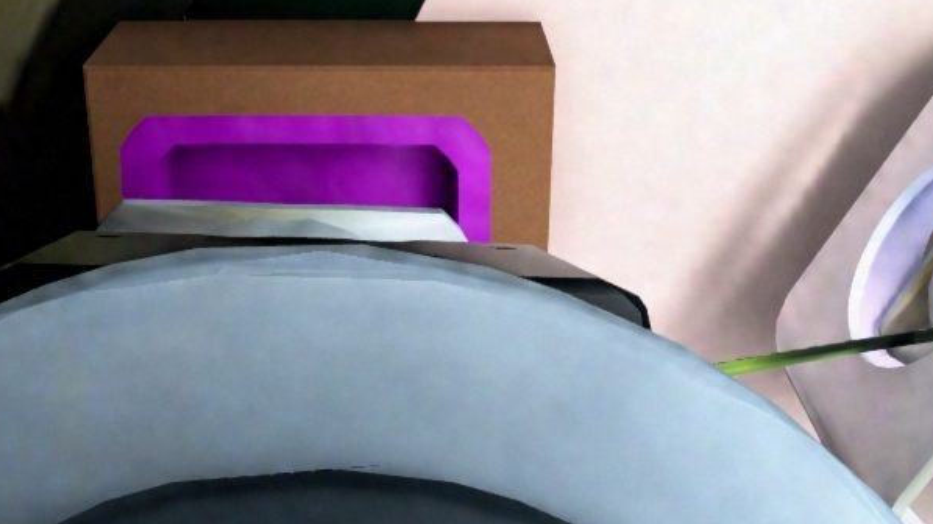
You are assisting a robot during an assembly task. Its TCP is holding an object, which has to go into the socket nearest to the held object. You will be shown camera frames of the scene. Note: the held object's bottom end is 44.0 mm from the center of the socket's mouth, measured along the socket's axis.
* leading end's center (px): [280, 355]
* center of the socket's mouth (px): [308, 274]
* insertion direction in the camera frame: [0.01, -0.37, 0.93]
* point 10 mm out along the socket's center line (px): [304, 300]
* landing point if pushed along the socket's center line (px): [304, 231]

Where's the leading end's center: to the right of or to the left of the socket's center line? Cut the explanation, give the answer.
left

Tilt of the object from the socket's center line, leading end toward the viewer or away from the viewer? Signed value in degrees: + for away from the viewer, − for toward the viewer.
1.6

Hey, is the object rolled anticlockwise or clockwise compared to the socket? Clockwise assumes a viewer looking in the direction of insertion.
clockwise

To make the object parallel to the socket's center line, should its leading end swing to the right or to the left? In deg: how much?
right, 4.0°

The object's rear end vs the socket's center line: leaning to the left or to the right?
right

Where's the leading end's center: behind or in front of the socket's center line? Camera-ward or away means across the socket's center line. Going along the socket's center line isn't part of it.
in front

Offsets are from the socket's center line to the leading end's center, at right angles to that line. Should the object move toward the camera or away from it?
away
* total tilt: 4.3°
